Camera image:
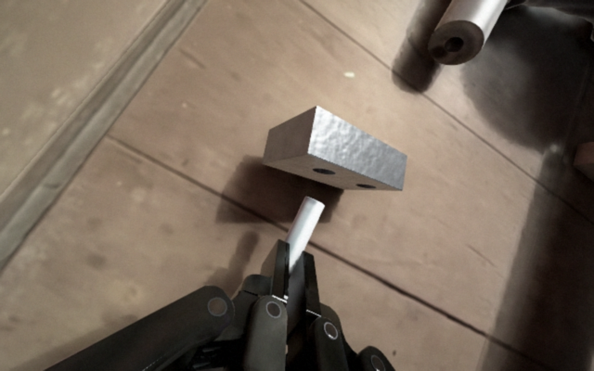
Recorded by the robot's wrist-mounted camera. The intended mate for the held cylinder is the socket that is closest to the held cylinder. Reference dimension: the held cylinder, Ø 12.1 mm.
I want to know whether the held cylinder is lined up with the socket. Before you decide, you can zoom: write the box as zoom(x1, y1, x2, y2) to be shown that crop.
zoom(260, 120, 430, 290)
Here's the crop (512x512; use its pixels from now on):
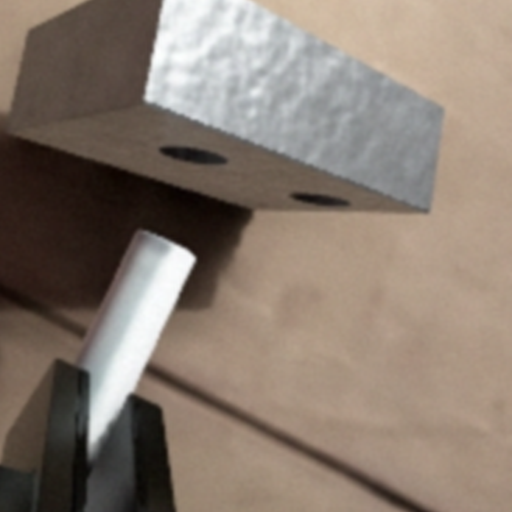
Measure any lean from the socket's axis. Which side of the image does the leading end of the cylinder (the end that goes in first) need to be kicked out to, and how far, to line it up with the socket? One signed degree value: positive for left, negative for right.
15°
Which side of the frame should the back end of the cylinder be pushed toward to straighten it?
Right
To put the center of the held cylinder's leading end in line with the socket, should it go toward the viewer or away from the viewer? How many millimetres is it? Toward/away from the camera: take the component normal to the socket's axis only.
Can't tell exactly from this view: probably between 2 mm away and 14 mm away. A closer look or another angle would help.
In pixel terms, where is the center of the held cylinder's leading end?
(166, 243)
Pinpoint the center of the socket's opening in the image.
(193, 155)
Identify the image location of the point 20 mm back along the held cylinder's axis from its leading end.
(120, 339)
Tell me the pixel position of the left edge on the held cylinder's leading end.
(137, 229)
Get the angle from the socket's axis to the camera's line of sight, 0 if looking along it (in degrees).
78
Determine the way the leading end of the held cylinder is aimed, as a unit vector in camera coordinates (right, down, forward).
[0.44, -0.89, 0.11]
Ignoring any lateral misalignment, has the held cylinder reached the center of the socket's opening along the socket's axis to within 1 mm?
No
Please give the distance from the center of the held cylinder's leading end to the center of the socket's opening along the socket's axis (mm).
18
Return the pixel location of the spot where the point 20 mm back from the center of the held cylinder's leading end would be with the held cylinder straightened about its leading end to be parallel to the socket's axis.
(147, 348)
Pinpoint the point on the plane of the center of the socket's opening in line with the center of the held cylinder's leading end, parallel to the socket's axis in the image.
(184, 149)
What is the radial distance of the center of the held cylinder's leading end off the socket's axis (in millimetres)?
5
